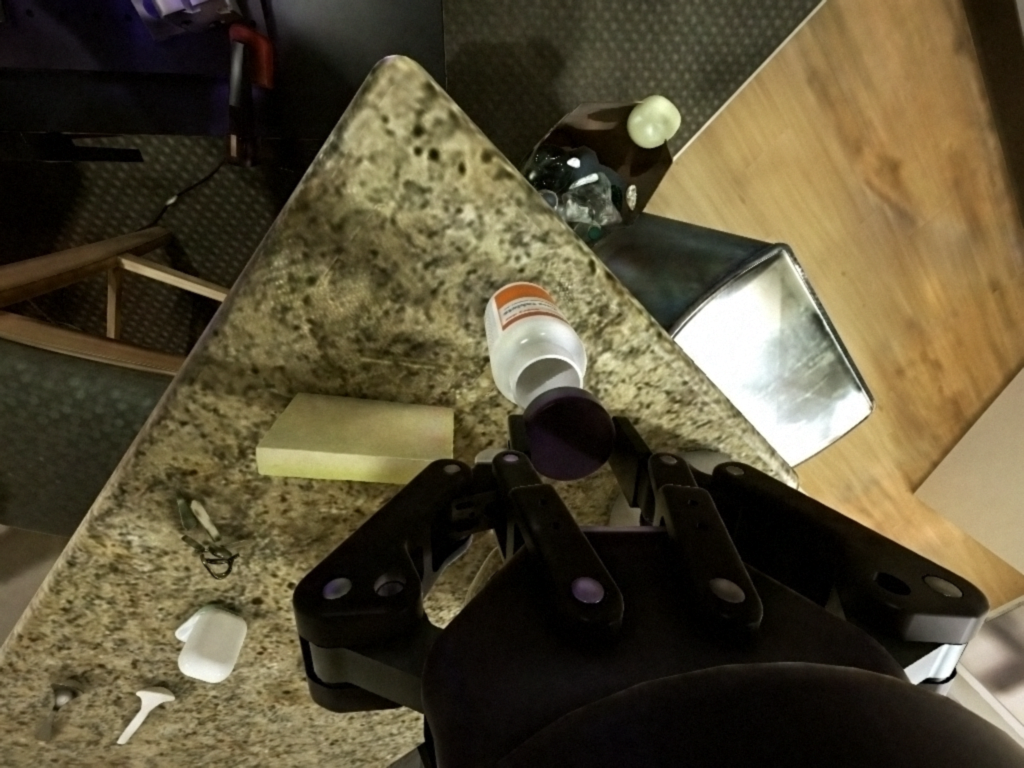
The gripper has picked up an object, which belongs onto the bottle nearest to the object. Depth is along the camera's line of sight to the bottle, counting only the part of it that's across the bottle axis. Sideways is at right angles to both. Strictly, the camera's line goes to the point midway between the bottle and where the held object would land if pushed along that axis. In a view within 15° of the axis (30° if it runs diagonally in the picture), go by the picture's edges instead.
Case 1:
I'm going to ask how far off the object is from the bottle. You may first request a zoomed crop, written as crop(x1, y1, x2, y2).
crop(450, 320, 650, 520)
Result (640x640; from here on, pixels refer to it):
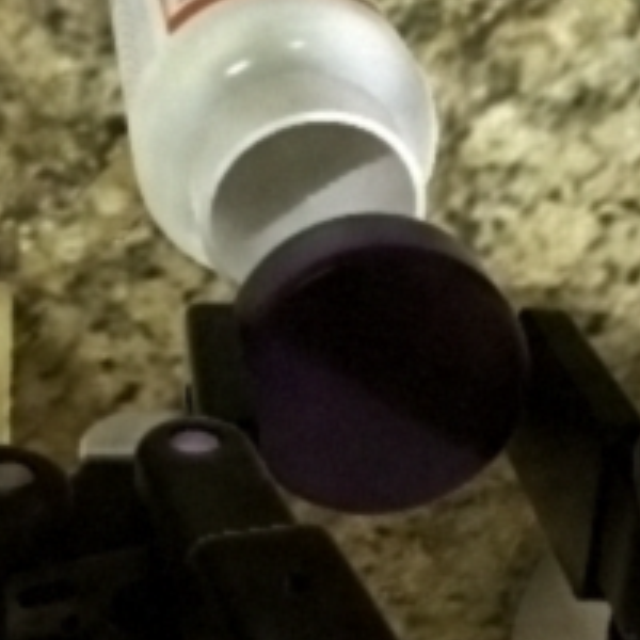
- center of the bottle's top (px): [313, 215]
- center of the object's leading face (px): [364, 344]
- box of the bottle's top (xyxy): [200, 111, 427, 311]
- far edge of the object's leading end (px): [409, 458]
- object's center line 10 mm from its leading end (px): [377, 377]
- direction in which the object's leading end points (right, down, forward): [-0.05, -0.33, 0.94]

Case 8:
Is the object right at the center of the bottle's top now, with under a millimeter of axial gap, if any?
no
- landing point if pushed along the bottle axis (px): [336, 275]

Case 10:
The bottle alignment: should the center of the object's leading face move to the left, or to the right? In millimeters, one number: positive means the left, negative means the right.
0

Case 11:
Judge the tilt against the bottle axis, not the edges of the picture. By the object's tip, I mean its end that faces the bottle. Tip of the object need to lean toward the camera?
Yes

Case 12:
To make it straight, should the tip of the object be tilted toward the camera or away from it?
The tip should be tilted 10.2° toward the camera.

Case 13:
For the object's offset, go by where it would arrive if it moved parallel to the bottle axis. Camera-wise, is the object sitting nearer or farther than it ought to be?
farther

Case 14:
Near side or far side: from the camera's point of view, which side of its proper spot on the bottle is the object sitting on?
Far side
